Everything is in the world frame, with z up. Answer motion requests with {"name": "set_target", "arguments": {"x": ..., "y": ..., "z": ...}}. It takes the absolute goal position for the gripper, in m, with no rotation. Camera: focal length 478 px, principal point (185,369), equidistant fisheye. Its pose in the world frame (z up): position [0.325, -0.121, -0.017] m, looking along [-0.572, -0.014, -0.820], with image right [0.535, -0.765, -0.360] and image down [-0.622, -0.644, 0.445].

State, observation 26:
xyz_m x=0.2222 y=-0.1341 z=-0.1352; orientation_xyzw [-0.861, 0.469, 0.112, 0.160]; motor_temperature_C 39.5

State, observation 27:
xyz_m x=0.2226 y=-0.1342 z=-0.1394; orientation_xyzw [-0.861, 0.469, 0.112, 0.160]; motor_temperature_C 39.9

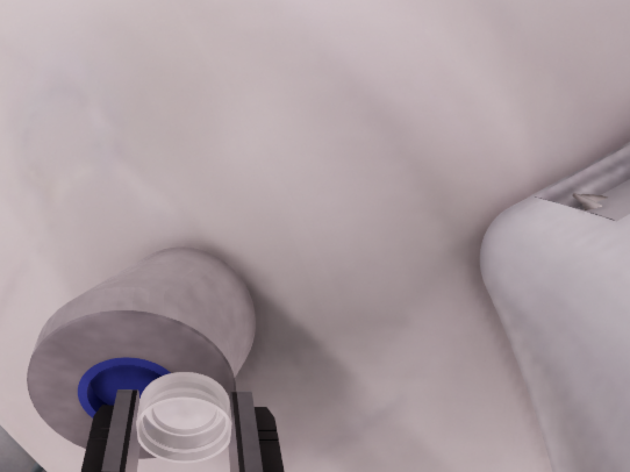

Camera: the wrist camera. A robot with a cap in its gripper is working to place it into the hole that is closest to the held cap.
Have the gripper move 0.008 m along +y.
{"name": "set_target", "arguments": {"x": 0.2226, "y": -0.1262, "z": -0.1394}}
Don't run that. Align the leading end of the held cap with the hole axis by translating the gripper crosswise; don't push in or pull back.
{"name": "set_target", "arguments": {"x": 0.2064, "y": -0.1218, "z": -0.1334}}
